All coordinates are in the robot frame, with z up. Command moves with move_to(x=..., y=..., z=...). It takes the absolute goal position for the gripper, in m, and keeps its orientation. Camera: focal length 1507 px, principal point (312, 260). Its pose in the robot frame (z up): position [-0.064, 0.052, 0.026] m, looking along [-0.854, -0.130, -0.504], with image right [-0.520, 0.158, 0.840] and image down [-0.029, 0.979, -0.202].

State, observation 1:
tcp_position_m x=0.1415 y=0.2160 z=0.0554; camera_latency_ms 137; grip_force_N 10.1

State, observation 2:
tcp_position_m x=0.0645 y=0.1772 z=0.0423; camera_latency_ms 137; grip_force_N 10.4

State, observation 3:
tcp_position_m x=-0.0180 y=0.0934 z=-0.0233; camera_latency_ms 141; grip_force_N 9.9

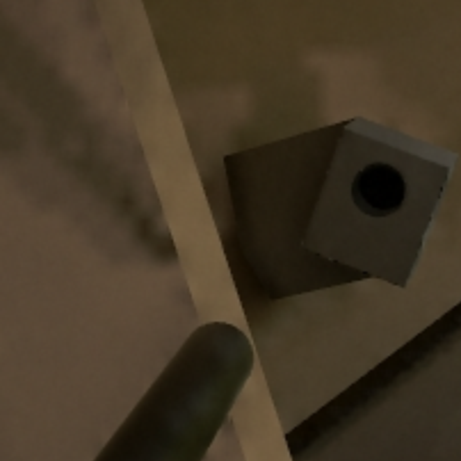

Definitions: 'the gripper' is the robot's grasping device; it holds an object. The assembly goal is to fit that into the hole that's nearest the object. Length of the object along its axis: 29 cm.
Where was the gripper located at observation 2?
x=0.0645 y=0.1772 z=0.0423

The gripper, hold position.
move_to(x=-0.0180, y=0.0934, z=-0.0233)
